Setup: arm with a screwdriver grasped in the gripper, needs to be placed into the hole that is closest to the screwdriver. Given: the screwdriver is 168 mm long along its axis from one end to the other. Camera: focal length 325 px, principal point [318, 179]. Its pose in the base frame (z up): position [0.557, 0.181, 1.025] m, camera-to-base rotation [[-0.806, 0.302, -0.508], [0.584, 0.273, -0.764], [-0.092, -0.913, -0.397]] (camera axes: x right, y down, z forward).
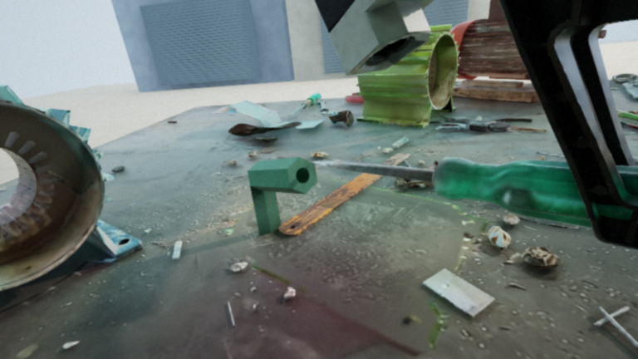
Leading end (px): [314, 161]
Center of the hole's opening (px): [302, 175]
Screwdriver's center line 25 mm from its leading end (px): [344, 165]
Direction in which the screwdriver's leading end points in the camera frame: [-0.67, -0.12, 0.73]
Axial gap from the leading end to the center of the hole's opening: 2.3 mm
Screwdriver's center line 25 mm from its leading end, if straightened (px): [339, 159]
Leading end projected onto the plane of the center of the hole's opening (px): [312, 161]
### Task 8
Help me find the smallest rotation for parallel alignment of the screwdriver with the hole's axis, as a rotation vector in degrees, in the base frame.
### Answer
[9, 2, -6]
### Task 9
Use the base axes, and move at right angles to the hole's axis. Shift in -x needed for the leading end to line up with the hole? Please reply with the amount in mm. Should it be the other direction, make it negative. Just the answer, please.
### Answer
-9.1
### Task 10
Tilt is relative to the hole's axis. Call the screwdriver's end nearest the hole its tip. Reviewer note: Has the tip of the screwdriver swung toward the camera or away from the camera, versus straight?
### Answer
The tip has swung 8.0° toward the camera.
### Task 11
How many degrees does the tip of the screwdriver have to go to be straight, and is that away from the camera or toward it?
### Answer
8.0°, away from the camera
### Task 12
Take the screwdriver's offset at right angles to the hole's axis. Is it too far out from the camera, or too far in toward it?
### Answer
Too far out from the camera, 7.3 mm.
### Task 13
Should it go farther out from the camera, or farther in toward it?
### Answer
Farther in toward the camera, 7.3 mm.
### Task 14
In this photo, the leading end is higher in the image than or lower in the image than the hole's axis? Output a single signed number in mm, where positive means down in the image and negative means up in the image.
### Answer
-8.2
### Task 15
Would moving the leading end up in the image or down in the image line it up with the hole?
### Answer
Down
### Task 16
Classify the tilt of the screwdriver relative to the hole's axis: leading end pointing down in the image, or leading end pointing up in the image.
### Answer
Up
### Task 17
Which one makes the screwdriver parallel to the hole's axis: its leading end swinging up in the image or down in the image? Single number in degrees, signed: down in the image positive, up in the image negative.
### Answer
7.2
